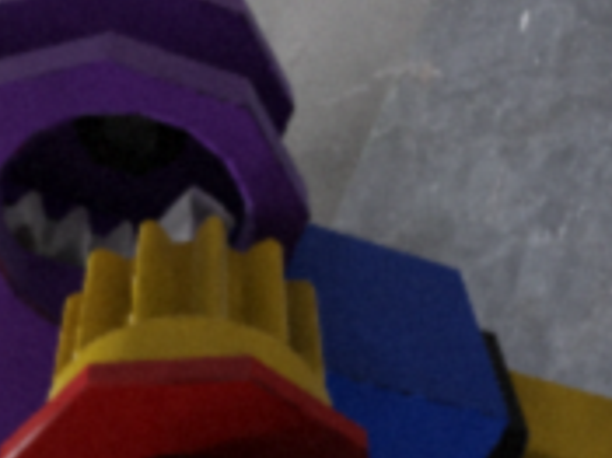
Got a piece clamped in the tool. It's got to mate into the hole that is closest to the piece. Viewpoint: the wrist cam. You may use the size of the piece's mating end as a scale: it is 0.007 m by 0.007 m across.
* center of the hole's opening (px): (132, 122)
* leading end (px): (196, 206)
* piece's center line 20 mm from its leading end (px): (192, 305)
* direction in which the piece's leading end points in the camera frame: [-0.04, -0.43, 0.90]
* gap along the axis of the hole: 14 mm
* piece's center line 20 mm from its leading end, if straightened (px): (196, 297)
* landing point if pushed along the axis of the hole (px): (196, 155)
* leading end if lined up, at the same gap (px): (127, 171)
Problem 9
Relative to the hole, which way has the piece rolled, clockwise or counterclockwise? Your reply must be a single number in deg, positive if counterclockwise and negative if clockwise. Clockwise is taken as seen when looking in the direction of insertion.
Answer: -18.9
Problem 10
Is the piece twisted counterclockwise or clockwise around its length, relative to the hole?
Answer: clockwise
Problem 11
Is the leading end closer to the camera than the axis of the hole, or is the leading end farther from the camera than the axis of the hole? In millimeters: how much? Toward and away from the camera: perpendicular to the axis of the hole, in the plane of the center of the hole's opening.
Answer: 4 mm farther
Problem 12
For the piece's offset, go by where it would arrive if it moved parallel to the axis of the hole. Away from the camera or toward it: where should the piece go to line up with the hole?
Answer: Toward it
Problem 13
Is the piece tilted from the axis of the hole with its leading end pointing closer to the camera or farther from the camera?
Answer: closer
